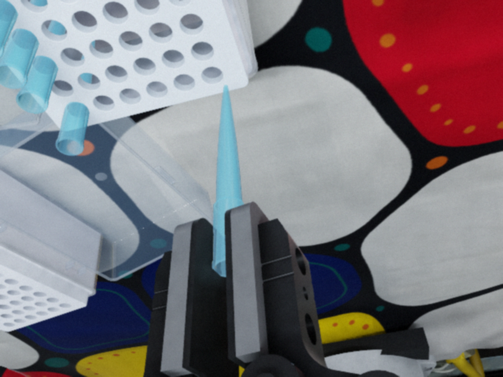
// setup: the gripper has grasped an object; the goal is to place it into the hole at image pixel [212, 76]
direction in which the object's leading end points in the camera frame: [-0.05, -0.77, 0.64]
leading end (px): [225, 86]
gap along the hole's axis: 9 mm

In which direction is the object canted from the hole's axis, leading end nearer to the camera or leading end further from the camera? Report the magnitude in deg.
2 deg further
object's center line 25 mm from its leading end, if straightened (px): [228, 138]
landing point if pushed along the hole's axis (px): [225, 71]

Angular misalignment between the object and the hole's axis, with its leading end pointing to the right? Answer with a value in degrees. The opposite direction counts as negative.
1

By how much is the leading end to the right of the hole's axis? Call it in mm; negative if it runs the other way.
5

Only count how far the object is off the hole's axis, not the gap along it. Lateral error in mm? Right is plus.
5 mm
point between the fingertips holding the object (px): [231, 254]
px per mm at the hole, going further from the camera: 2.3

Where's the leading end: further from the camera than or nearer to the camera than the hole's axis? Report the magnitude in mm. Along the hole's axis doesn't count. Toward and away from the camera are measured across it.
2 mm nearer

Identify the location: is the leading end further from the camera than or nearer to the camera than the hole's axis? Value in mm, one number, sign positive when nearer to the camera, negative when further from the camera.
2
